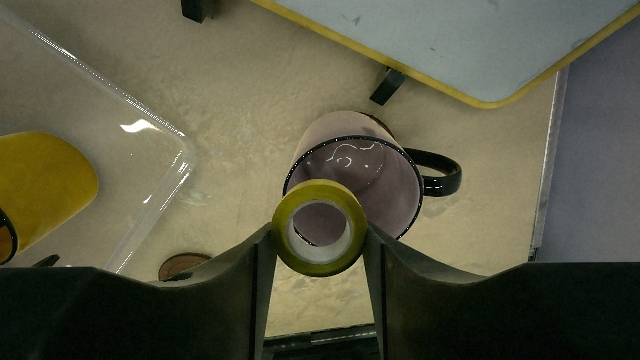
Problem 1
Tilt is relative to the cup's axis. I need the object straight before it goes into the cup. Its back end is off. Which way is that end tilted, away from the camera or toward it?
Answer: Toward the camera.
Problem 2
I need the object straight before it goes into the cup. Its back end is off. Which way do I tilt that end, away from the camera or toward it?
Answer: Away from the camera.
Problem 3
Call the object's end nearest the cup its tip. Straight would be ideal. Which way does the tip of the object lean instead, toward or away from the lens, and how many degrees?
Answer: Away from the lens, 18°
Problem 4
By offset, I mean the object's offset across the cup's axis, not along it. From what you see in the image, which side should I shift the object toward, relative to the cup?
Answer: The right
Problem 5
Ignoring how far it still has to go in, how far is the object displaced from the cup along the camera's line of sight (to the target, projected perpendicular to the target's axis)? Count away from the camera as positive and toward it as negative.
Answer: -6 mm
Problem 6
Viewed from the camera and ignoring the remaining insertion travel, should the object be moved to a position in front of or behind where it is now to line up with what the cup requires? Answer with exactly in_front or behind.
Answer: behind
